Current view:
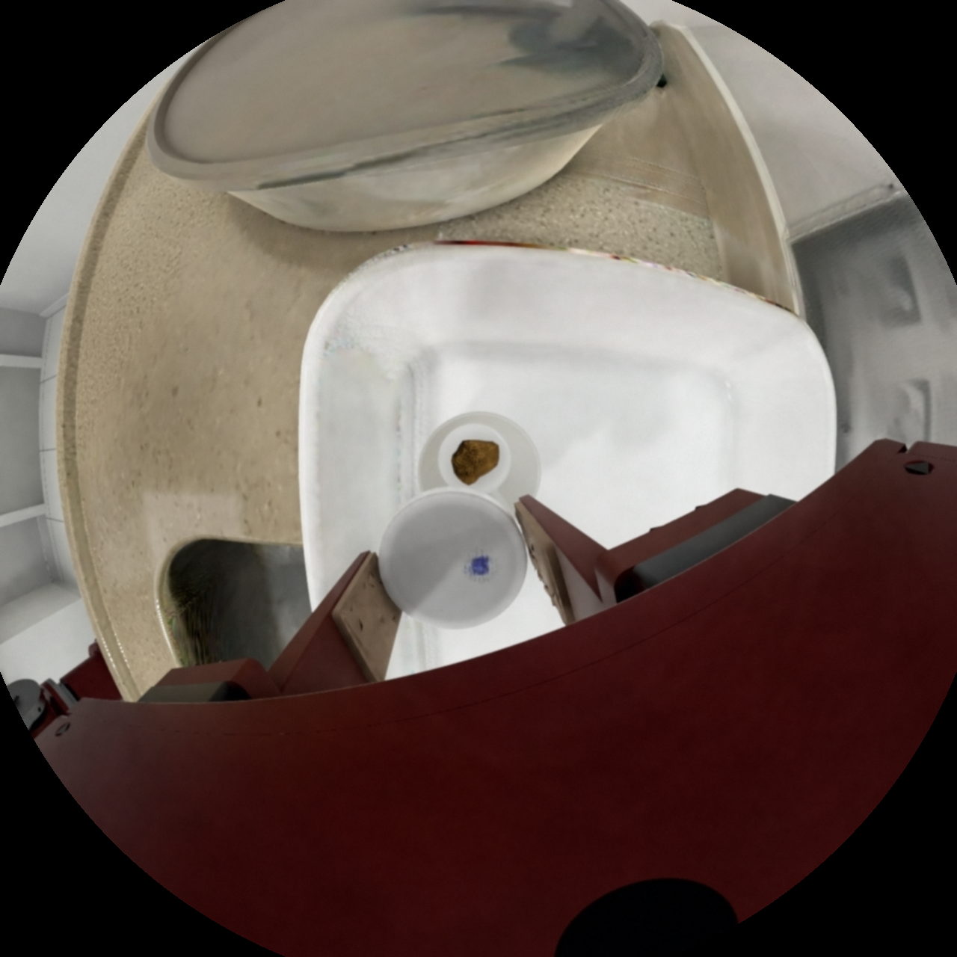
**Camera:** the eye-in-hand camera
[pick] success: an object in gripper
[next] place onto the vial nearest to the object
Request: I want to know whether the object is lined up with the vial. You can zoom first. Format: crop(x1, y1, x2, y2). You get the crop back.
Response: crop(240, 360, 630, 750)
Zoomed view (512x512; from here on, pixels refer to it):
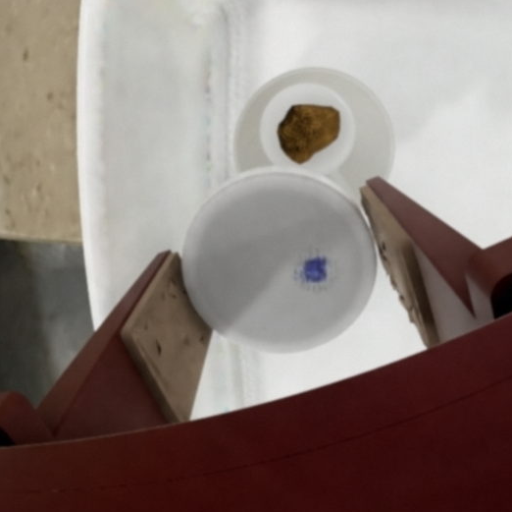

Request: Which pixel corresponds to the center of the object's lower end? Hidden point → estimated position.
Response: (279, 257)

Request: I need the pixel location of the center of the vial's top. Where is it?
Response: (314, 149)

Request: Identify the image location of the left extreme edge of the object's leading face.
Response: (188, 256)

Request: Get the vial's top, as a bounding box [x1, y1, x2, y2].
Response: [233, 66, 395, 228]

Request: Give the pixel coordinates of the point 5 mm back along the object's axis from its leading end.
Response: (279, 264)

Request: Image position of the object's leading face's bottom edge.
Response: (281, 337)

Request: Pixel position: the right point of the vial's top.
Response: (396, 149)

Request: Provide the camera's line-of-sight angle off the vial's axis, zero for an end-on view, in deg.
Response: 8

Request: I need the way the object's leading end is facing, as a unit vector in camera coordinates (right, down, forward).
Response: [-0.05, -0.13, 0.99]

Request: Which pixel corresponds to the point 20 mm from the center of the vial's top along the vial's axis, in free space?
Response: (319, 162)

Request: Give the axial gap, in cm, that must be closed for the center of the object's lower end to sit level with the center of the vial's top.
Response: Unclear when looking along the axis: probably 0.60 to 1.80 cm. A side view would help.

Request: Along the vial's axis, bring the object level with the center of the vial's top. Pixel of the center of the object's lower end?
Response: (280, 246)

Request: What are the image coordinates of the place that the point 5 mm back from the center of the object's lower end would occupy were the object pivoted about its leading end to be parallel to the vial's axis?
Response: (279, 264)

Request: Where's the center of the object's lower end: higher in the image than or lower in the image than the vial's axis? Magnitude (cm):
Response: 2.42 cm lower

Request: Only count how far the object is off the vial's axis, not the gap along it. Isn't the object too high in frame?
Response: No
